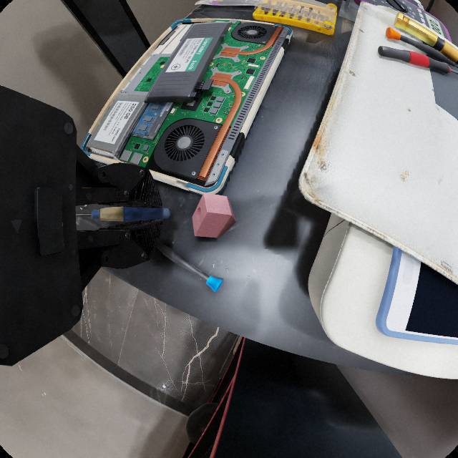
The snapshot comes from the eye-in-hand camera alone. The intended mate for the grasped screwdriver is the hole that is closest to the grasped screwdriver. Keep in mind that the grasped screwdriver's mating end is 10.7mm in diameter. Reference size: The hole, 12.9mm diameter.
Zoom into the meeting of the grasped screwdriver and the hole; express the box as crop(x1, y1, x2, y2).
crop(120, 160, 220, 260)
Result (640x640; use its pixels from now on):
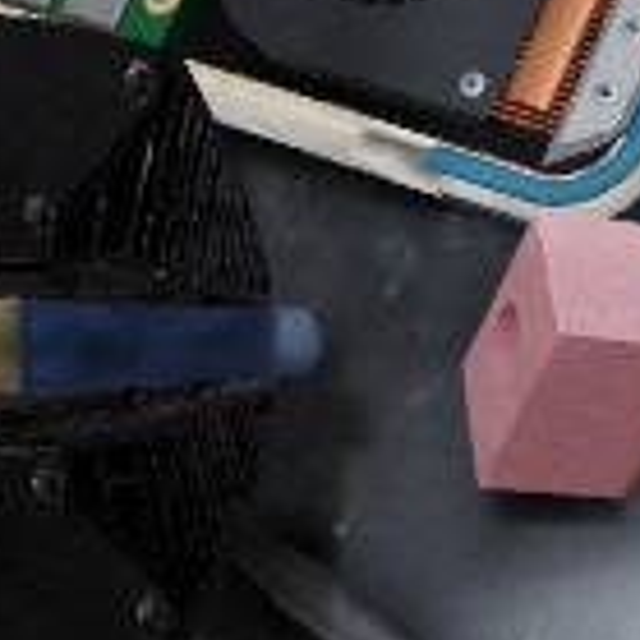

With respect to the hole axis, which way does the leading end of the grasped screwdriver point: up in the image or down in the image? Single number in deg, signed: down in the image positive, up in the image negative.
-6

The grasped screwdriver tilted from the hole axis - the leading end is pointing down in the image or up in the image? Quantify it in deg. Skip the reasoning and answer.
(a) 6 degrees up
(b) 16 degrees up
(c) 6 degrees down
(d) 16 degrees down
a

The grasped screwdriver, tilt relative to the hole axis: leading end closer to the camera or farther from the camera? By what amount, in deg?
3 degrees farther

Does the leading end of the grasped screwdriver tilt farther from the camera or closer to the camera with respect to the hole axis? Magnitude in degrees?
3 degrees farther

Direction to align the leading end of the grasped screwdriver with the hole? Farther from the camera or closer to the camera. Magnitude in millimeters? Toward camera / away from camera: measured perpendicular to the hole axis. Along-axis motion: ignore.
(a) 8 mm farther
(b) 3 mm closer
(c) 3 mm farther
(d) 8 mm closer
d

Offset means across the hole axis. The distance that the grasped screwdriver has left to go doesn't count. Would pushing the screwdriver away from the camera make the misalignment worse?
Yes
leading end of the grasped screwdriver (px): x=319, y=341
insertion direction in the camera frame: [0.89, 0.09, 0.45]
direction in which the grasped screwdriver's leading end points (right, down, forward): [0.87, -0.03, 0.49]
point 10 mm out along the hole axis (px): x=439, y=339
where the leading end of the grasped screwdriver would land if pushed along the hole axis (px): x=485, y=360
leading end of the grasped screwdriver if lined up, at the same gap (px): x=332, y=327
